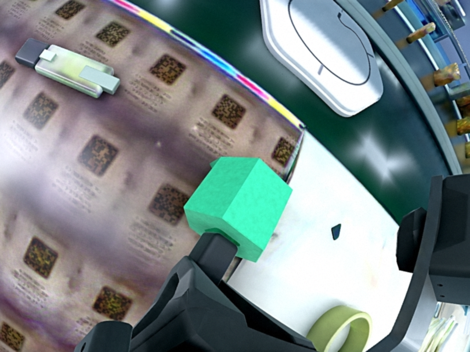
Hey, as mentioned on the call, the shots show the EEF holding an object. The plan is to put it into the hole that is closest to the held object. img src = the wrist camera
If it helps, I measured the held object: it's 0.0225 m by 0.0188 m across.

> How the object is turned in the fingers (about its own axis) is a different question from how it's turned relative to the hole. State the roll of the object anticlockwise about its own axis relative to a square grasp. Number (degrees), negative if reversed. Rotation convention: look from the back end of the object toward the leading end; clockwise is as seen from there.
1
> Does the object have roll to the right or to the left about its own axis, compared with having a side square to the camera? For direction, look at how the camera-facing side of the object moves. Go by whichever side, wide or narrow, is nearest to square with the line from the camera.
right
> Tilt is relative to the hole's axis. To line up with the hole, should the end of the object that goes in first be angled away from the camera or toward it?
away
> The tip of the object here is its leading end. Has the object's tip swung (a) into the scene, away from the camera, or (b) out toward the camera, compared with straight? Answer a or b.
b
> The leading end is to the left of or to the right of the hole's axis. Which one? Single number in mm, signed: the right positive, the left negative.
0.3
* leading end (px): [222, 238]
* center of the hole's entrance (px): [221, 237]
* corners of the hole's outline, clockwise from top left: [202, 230], [217, 227], [242, 246], [225, 246]
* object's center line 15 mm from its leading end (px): [209, 258]
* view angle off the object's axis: 78°
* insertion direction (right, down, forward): [0.47, -0.71, 0.52]
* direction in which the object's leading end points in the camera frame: [0.48, -0.75, 0.45]
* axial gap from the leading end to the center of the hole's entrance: 1.2 mm
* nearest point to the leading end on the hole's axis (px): [220, 239]
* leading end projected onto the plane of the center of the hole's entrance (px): [223, 236]
